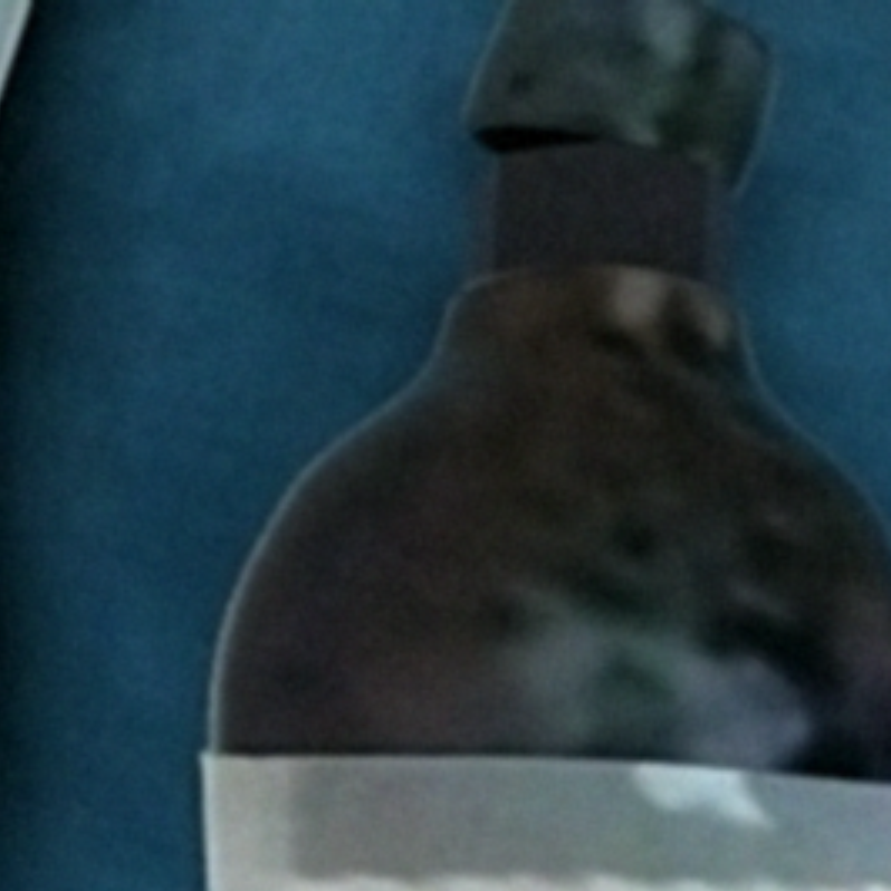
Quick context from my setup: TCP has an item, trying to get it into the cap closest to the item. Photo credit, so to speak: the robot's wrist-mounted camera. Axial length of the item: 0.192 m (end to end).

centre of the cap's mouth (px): [598, 162]
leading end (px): [602, 190]
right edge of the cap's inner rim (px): [720, 197]
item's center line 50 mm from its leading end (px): [578, 701]
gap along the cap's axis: 5.9 mm
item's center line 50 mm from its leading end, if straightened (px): [458, 671]
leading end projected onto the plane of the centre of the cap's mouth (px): [621, 136]
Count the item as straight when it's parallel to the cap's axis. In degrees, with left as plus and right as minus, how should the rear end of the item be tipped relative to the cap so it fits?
+13°
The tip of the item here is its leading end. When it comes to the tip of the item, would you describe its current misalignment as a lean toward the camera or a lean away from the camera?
Away
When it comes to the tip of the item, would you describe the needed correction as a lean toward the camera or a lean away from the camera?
Toward
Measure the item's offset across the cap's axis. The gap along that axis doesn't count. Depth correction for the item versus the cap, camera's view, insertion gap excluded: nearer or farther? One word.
farther
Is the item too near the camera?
Yes
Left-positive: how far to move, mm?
1.2 mm
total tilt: 18°
